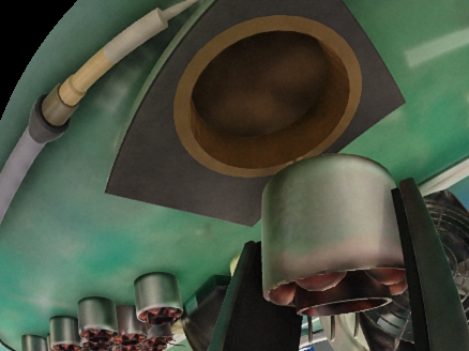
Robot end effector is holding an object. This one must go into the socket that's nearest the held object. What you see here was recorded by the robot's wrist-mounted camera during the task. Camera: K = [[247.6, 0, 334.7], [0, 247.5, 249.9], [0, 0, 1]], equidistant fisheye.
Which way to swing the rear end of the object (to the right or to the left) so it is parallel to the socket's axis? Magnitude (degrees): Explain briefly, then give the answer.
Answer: Leading end at (329, 198)
30 mm back along its center line: (341, 285)
If it were straight, that would be at (367, 277)
The difference has a component of 27.0 px to the left
At about 3.41 px/mm, that's 27.0 / 3.41 = 7.9 mm
Its rear end leans asin(7.9 / 30) = 15° that way, so its leading end points to the right
Answer: 15 degrees right
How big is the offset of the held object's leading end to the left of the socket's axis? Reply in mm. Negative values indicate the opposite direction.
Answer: -3.3
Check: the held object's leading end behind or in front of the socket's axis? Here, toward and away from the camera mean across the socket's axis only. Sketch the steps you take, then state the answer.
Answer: Leading end at (329, 198), socket at (273, 109)
Gap along the axis ≈ 19.9 mm
Pushed straight in, it lands at (309, 160)
Its miss has a component of 61.1 px away from the viewer
Scale that way ≈ 2.14 px/mm
Offset = 61.1 / 2.14 = 28.6 mm
Answer: behind
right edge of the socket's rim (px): (348, 77)
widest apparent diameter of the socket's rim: 166 px
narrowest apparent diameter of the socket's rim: 131 px
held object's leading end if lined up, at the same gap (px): (291, 149)
